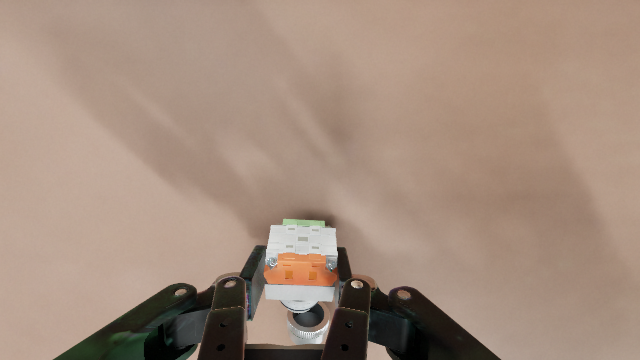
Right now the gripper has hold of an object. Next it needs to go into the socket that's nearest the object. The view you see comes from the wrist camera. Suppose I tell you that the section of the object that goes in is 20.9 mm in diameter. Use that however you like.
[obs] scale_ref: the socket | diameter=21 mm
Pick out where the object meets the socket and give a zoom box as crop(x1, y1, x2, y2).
crop(170, 140, 380, 350)
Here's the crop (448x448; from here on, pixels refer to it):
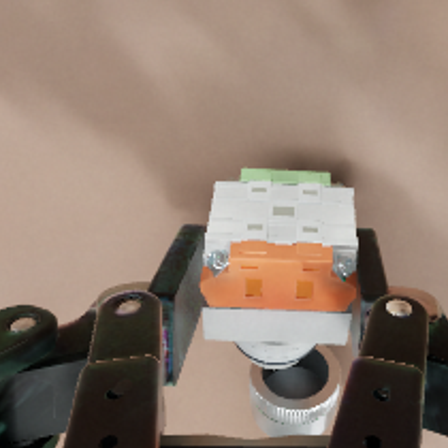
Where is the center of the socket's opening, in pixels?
(295,369)
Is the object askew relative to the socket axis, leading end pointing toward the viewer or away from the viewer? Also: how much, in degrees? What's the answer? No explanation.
15° away
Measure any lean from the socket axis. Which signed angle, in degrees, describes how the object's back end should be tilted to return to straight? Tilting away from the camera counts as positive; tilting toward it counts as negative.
+15°
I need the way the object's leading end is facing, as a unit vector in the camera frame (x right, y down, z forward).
[-0.08, 0.81, 0.59]
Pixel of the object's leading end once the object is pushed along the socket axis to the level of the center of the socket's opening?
(273,375)
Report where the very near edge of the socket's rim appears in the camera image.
(294,400)
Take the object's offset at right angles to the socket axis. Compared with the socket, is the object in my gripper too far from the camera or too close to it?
It's too close to the camera.
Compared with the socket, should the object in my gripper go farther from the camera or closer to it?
It should go farther from the camera.
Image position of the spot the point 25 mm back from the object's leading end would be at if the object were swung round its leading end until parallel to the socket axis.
(278,267)
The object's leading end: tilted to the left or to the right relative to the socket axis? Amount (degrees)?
1° left
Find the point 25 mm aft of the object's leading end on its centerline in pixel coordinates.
(278,285)
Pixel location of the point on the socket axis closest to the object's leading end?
(297,330)
